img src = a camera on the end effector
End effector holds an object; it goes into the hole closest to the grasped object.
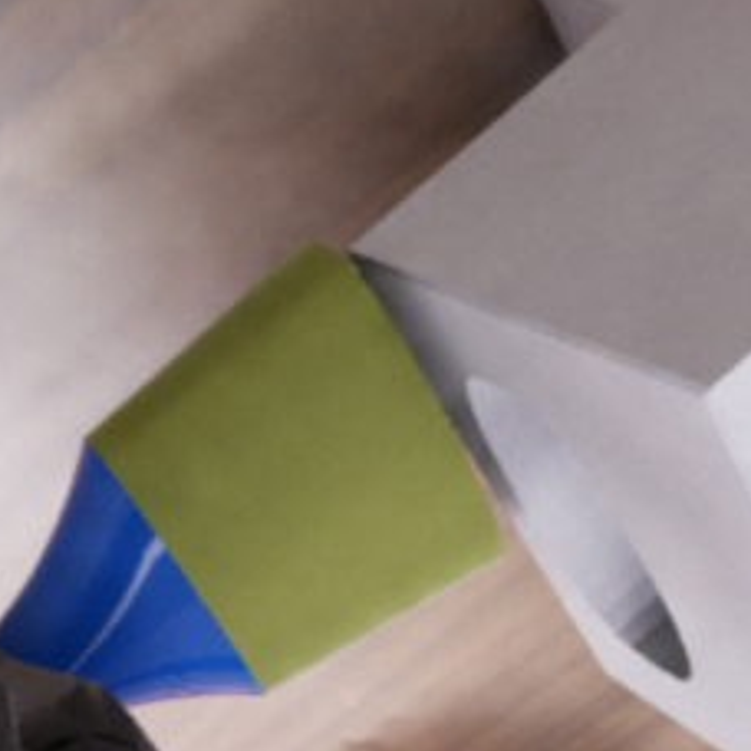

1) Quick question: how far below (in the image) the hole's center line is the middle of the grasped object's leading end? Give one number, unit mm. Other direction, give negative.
-28

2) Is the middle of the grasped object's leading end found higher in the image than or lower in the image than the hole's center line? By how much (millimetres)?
higher, 28 mm

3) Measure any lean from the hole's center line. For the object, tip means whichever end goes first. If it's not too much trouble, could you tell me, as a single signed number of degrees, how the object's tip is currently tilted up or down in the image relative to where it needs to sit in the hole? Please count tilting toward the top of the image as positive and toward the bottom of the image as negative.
-5°

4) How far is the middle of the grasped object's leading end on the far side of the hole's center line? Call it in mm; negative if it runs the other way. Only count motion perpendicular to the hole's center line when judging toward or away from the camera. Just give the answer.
4

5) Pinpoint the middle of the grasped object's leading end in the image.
[407, 406]

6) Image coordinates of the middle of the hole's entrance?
[581, 536]

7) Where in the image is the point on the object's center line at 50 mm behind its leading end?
[108, 626]

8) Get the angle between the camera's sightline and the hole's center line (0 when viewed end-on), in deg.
75 degrees

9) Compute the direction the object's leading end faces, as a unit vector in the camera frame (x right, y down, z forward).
[0.81, -0.59, 0.01]

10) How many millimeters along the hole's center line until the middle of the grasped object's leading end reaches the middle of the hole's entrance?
5 mm

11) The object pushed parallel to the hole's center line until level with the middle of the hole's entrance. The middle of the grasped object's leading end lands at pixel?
[433, 384]
